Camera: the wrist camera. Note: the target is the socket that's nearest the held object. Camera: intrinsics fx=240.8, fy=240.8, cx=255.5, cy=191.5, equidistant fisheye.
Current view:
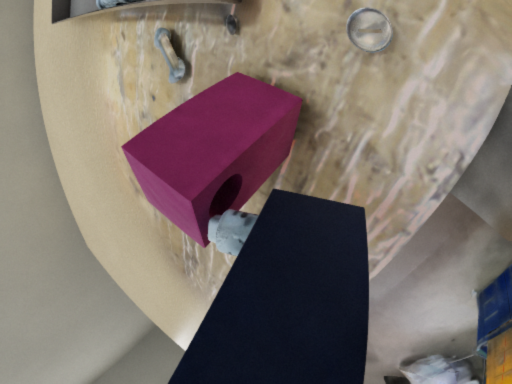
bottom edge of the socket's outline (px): (211, 218)
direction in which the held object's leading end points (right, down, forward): [-0.96, -0.18, 0.23]
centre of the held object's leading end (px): (211, 227)
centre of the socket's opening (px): (226, 196)
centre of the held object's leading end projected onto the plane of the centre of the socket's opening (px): (205, 222)
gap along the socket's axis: 2.6 mm
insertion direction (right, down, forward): [-0.81, -0.51, 0.28]
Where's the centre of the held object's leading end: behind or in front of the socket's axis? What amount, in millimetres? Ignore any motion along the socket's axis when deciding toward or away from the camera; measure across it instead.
in front, 1.7 mm
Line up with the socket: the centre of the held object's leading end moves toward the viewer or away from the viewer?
away
